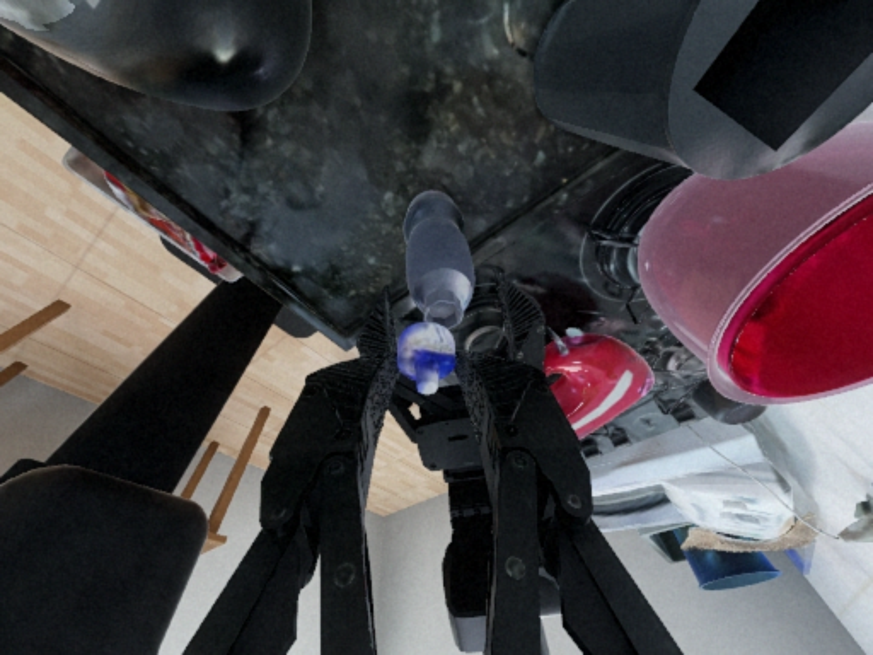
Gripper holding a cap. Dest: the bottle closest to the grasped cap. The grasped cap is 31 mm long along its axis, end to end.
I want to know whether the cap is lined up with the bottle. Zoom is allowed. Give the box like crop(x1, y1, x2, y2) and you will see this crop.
crop(320, 260, 500, 440)
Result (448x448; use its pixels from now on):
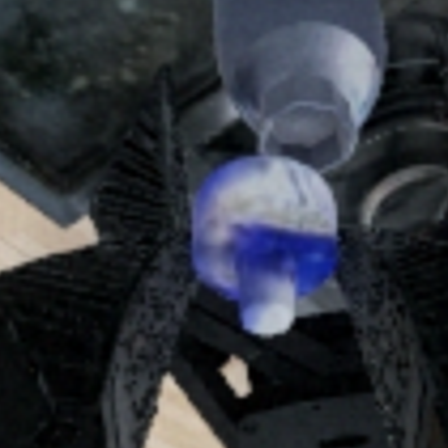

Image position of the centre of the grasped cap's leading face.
[264, 208]

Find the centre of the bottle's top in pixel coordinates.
[306, 140]

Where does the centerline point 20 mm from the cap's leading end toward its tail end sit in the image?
[266, 275]

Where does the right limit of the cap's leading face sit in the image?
[334, 203]

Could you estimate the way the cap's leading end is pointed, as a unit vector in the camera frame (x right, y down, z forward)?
[-0.04, -0.61, 0.79]

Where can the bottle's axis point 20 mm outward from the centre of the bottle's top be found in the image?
[313, 192]

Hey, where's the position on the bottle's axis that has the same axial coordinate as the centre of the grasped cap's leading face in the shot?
[316, 222]

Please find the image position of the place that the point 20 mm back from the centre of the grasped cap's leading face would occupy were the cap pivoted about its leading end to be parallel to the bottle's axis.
[267, 277]

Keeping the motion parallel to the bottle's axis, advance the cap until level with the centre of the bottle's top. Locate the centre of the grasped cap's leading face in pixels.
[260, 128]

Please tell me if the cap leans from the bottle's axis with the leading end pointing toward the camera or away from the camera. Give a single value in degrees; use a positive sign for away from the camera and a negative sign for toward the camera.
+1

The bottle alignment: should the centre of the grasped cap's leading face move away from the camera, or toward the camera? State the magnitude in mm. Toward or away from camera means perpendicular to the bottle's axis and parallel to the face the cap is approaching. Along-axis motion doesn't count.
5.1 mm away

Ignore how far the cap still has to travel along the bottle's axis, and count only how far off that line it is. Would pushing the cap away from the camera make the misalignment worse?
No

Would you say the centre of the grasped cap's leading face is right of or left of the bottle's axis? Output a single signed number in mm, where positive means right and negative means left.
-11.0
